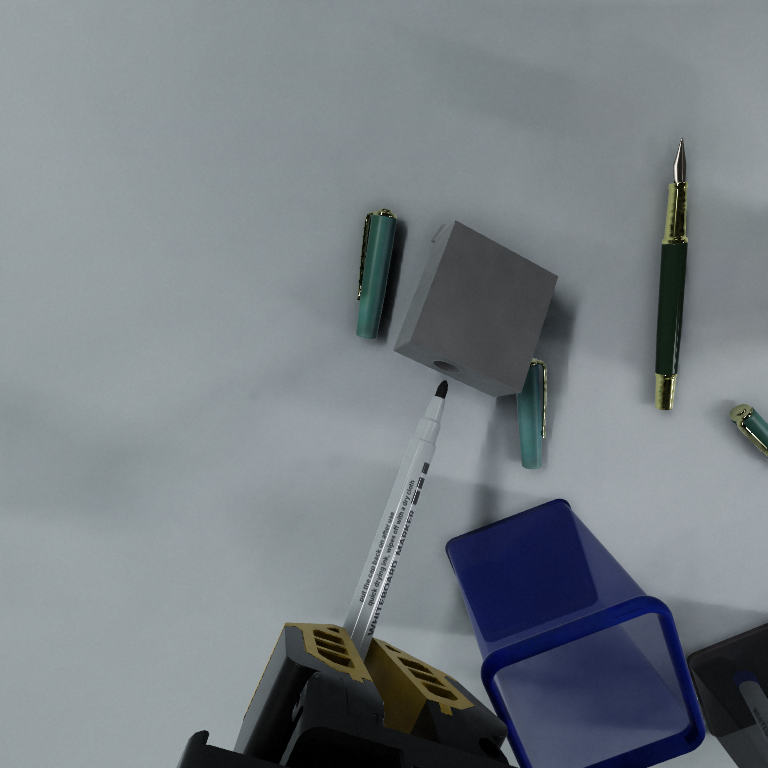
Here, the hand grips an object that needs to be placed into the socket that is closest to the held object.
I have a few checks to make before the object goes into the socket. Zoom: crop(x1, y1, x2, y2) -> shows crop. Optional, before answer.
crop(400, 350, 540, 490)
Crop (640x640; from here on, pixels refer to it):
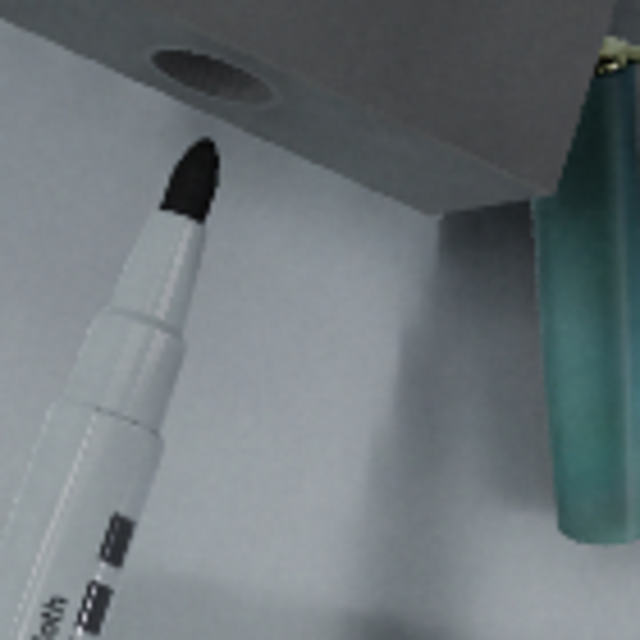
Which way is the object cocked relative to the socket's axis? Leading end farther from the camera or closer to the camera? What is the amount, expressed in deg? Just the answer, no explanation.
1° farther
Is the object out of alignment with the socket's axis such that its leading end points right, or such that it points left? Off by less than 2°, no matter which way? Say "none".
none
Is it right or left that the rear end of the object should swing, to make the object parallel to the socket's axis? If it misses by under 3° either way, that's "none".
none
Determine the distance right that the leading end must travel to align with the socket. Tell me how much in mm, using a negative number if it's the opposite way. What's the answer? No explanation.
-2
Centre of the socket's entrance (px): x=212, y=77
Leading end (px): x=208, y=139
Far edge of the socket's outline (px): x=206, y=93
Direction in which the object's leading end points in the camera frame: [0.35, -0.91, 0.23]
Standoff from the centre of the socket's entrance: 6 mm
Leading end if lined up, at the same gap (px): x=191, y=134
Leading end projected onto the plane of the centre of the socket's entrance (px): x=228, y=82
